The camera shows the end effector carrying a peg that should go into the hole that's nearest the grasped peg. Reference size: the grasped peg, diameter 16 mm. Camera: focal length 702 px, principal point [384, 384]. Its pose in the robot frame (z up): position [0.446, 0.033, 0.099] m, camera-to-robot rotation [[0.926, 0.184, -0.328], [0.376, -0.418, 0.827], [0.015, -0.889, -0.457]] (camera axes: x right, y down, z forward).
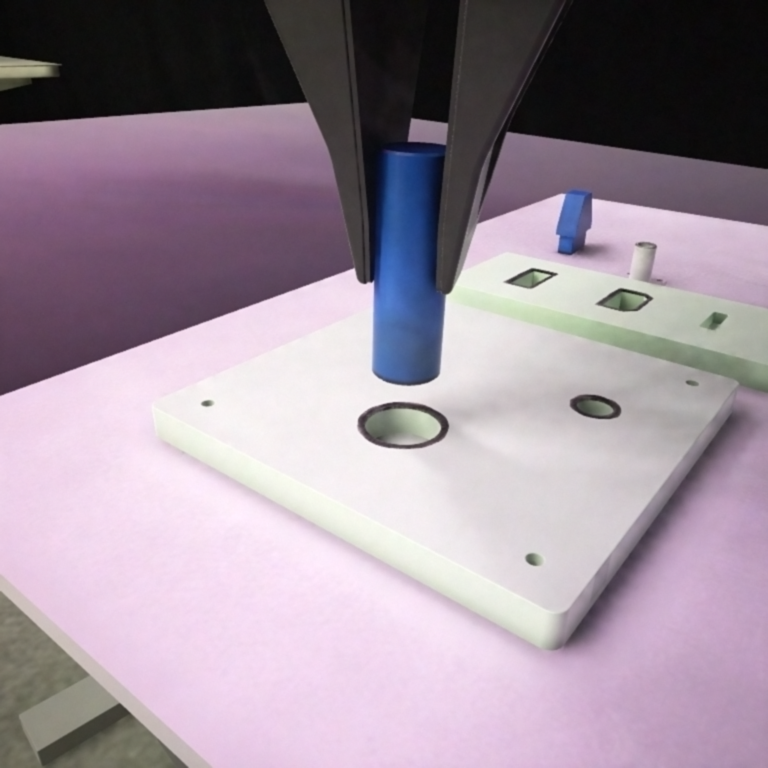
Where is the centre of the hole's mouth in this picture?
[402, 424]

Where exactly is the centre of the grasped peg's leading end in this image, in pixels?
[405, 371]

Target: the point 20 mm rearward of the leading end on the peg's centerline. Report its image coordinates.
[409, 289]

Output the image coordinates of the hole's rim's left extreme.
[364, 423]

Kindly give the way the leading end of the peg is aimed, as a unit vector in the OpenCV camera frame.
[-0.03, 0.89, 0.45]

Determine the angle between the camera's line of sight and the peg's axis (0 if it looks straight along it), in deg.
64

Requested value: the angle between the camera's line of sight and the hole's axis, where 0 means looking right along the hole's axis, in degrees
60

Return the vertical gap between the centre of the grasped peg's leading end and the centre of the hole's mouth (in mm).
12.7

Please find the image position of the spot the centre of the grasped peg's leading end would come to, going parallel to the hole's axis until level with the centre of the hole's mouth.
[404, 418]

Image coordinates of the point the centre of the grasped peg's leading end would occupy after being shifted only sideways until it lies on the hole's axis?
[404, 376]

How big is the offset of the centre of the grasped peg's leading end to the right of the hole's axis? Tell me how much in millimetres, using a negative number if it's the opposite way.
0.3

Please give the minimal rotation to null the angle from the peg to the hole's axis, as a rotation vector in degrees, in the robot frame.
[0, -1, 0]

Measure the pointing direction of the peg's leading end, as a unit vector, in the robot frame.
[-0.01, -0.01, -1.00]

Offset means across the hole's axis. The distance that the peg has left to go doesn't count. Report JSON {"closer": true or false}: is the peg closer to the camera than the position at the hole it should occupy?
{"closer": false}

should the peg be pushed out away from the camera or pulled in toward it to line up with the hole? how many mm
pulled in toward the camera, 2.9 mm

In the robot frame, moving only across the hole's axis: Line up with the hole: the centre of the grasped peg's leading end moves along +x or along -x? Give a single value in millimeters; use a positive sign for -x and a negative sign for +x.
-0.7

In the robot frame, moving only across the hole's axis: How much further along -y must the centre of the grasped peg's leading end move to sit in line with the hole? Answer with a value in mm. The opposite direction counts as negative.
2.9

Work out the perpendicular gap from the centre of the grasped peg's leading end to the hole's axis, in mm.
2.9

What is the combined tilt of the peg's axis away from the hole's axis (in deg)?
1
